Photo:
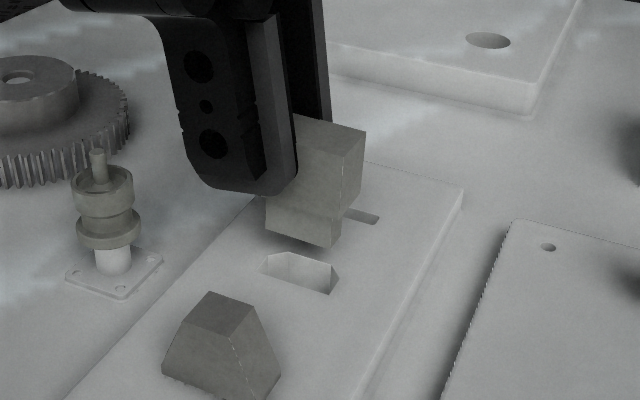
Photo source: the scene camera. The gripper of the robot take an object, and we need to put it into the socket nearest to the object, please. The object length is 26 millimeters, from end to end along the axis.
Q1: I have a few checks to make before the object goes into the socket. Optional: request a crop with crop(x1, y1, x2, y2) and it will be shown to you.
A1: crop(190, 100, 420, 330)
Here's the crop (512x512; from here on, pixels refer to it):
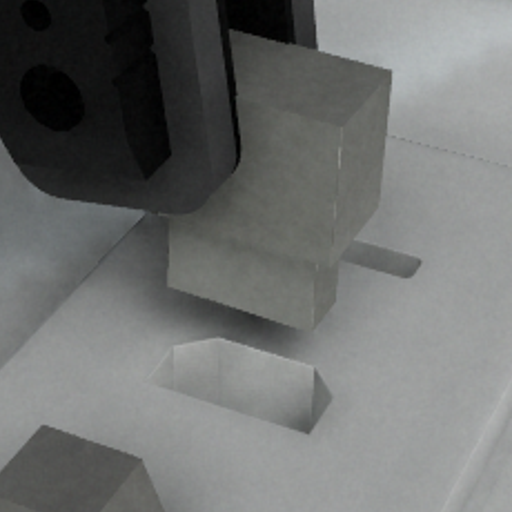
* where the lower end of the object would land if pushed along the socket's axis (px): (253, 355)
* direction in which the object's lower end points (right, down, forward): [-0.06, 0.83, 0.55]
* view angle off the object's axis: 54 deg
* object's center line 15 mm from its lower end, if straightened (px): (260, 166)
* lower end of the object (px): (255, 288)
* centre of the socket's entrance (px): (246, 378)
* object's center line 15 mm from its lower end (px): (262, 166)
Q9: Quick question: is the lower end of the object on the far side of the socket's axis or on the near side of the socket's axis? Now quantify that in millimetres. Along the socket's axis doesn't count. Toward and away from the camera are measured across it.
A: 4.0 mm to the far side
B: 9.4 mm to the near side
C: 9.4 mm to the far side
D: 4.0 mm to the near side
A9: A
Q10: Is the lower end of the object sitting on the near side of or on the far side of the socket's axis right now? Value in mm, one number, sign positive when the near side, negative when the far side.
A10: -4.0
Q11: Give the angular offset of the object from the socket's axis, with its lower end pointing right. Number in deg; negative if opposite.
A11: -1
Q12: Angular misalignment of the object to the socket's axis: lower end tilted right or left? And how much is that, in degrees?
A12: 1 deg left
